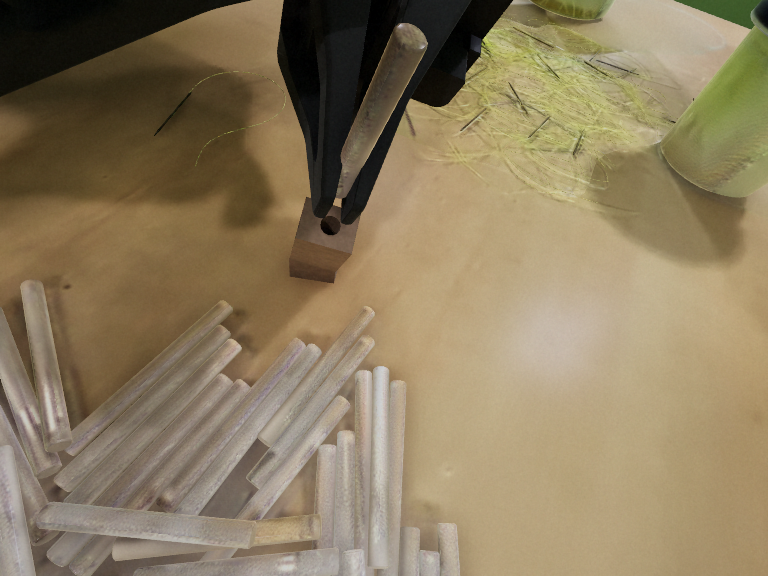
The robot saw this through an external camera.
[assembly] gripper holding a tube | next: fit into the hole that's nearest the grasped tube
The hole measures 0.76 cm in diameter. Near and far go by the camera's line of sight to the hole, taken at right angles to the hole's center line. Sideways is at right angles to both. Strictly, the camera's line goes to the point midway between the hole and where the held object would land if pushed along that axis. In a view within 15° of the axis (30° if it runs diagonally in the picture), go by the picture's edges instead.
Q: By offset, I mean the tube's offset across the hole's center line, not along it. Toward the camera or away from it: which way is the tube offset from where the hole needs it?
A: Away
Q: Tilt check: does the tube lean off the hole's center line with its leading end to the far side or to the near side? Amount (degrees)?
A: 10° to the near side
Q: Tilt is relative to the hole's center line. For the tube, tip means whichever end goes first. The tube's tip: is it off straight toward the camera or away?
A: Toward, by 10°.
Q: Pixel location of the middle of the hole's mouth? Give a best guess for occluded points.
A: (330, 225)
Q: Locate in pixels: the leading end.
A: (337, 189)
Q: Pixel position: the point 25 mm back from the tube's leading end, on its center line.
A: (363, 136)
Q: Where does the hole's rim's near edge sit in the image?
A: (326, 234)
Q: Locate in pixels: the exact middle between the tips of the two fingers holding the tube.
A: (337, 214)
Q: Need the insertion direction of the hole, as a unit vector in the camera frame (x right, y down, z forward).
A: [-0.29, 0.15, 0.95]
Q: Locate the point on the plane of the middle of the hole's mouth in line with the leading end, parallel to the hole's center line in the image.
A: (324, 218)
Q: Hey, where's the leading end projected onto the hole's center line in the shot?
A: (345, 197)
